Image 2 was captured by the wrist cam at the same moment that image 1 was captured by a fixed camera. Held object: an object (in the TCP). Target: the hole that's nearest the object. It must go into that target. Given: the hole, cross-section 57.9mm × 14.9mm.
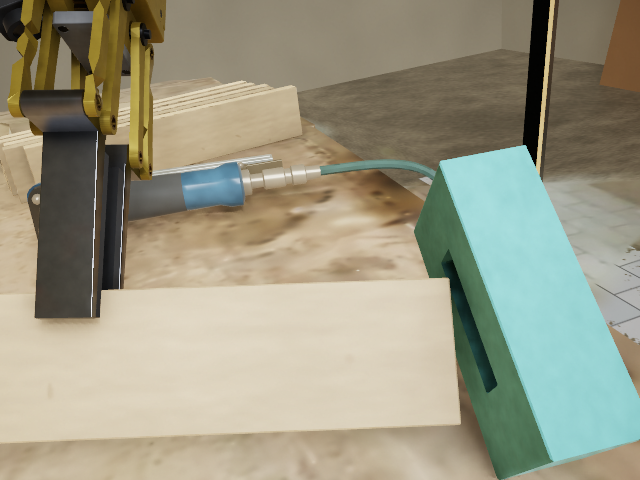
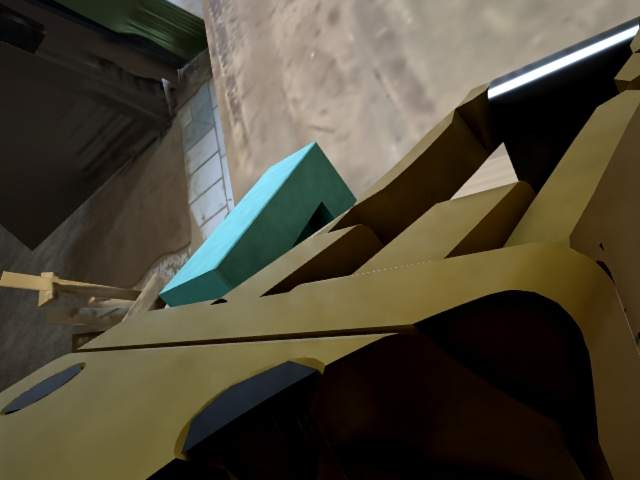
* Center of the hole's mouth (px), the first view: (467, 319)
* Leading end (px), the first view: (451, 350)
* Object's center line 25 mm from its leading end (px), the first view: (389, 352)
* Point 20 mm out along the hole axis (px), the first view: (420, 330)
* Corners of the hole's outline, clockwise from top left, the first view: (448, 248), (497, 385), (487, 394), (441, 262)
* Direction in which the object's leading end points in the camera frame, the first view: [1.00, -0.03, 0.02]
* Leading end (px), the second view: (336, 234)
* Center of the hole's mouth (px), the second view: (310, 243)
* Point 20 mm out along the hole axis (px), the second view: (342, 229)
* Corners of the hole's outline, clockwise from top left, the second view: (321, 201), (337, 222), (298, 292), (278, 268)
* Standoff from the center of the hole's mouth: 8.7 mm
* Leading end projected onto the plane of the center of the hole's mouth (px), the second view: (323, 240)
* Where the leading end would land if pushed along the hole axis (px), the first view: (472, 345)
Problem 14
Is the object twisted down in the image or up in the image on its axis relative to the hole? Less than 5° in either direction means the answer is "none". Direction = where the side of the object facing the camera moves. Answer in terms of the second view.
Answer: Up
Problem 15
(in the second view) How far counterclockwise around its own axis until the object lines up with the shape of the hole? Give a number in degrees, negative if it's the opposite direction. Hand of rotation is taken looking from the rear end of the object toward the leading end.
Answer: +13
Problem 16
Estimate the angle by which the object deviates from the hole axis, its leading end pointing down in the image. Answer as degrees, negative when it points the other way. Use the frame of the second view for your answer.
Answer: -6
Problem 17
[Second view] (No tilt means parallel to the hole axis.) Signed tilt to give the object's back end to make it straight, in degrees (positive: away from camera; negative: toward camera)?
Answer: +10°
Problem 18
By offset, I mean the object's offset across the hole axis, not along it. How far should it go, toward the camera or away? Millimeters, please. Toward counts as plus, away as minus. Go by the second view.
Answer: +10.6 mm
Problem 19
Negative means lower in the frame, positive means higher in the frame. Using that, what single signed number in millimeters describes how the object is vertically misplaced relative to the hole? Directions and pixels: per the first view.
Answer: -10.3 mm
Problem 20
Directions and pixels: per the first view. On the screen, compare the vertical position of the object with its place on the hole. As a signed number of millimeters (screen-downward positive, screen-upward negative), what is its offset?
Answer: +10.3 mm
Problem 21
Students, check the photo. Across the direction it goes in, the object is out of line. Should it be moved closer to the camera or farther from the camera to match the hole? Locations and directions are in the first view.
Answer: Closer
